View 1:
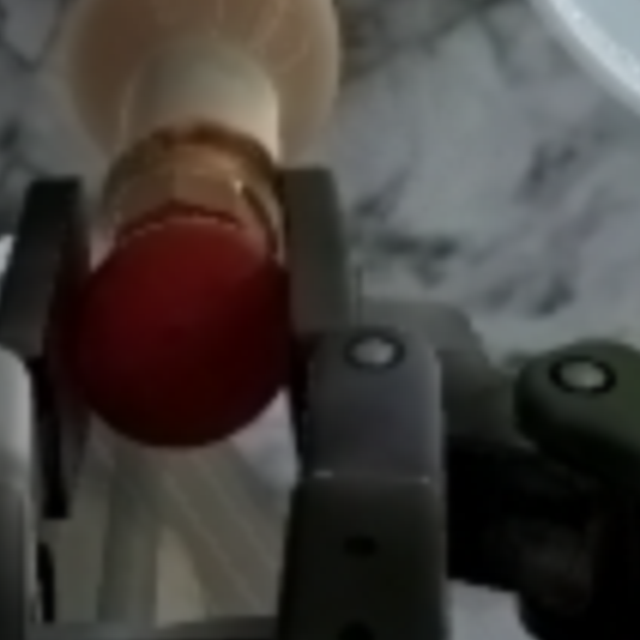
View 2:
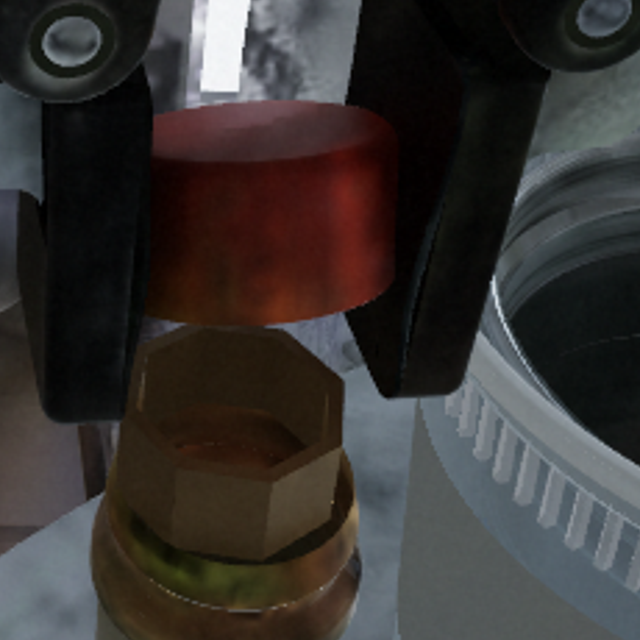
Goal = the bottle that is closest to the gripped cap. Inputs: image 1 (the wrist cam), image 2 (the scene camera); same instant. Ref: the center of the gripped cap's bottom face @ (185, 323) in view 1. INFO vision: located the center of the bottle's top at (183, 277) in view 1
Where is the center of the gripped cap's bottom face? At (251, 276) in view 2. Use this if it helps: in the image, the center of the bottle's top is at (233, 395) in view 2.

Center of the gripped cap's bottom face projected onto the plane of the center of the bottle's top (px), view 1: (188, 270)
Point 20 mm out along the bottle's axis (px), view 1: (178, 361)
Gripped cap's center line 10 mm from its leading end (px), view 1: (178, 334)
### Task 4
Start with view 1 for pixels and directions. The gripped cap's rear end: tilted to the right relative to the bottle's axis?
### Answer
No
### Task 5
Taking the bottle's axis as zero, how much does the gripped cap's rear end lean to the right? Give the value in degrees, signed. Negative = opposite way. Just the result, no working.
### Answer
-4
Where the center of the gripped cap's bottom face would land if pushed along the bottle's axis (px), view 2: (237, 387)
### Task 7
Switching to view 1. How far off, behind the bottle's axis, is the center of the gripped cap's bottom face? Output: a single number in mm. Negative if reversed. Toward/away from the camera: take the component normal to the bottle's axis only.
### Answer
-1
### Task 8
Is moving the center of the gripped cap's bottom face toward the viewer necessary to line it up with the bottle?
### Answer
No
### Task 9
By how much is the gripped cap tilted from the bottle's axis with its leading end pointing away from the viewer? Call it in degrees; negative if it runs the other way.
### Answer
22
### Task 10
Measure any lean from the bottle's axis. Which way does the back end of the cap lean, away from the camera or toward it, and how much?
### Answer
Toward the camera, 22 degrees.
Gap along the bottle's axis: 13 mm
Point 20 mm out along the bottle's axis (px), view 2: (253, 222)
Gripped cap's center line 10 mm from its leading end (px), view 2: (246, 165)
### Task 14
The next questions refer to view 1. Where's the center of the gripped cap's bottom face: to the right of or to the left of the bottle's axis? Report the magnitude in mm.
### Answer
1 mm right
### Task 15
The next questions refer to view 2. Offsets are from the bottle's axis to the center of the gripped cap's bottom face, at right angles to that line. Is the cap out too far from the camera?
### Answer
Yes
